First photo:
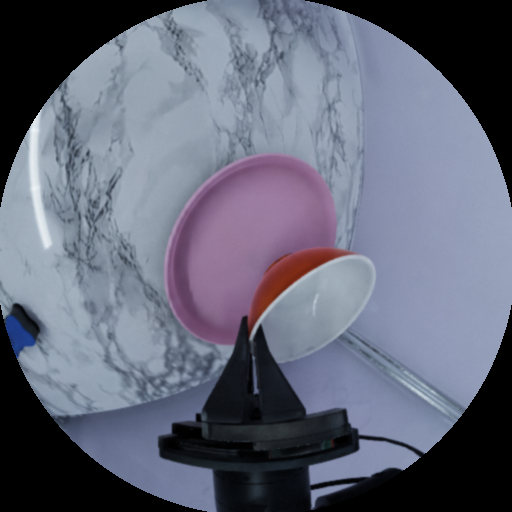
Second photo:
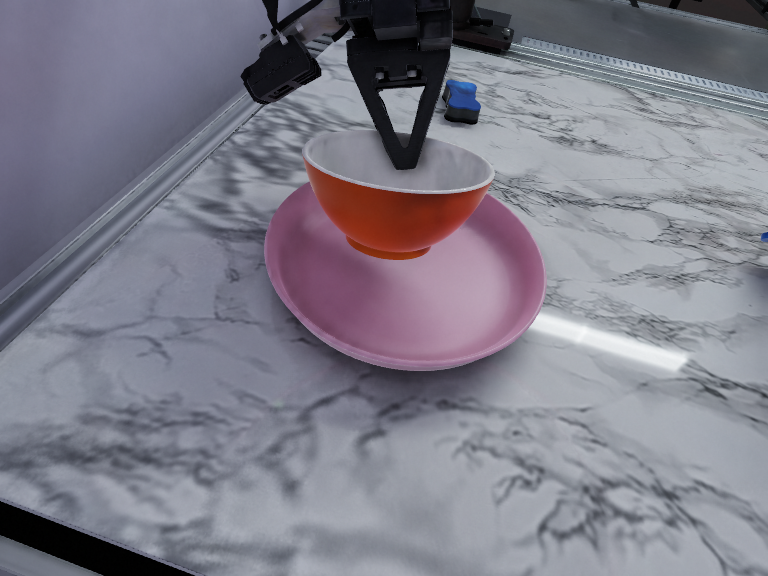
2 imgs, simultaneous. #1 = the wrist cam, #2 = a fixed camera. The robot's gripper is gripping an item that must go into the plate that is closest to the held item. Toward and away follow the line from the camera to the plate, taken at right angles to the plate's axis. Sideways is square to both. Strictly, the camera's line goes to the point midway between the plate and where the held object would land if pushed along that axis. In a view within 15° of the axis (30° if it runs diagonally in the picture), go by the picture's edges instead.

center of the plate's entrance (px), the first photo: (276, 266)
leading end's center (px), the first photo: (289, 279)
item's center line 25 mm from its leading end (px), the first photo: (302, 295)
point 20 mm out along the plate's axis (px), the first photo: (291, 276)
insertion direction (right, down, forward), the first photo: [-0.56, -0.38, 0.74]
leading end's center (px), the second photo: (388, 238)
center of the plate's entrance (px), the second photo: (408, 243)
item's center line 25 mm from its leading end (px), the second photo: (393, 204)
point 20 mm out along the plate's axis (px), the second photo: (413, 221)
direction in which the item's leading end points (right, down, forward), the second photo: [-0.11, 0.83, 0.54]
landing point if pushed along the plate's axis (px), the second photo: (387, 247)
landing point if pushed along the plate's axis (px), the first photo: (283, 275)

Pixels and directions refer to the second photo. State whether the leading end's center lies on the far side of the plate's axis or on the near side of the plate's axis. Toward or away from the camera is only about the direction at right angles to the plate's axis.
near side

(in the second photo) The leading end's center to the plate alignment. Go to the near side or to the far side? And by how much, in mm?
far side, 8 mm

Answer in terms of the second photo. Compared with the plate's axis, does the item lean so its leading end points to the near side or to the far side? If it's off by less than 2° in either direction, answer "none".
near side

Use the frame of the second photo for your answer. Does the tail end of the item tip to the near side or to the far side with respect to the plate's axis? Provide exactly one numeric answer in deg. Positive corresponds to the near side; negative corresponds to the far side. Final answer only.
-15

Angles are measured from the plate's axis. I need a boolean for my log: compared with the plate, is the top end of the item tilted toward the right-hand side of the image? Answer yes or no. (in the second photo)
no

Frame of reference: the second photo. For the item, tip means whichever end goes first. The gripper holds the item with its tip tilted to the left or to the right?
The tip is tilted to the right.

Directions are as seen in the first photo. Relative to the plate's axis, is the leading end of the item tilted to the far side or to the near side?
far side

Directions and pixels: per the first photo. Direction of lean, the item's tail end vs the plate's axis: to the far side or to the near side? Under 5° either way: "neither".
near side
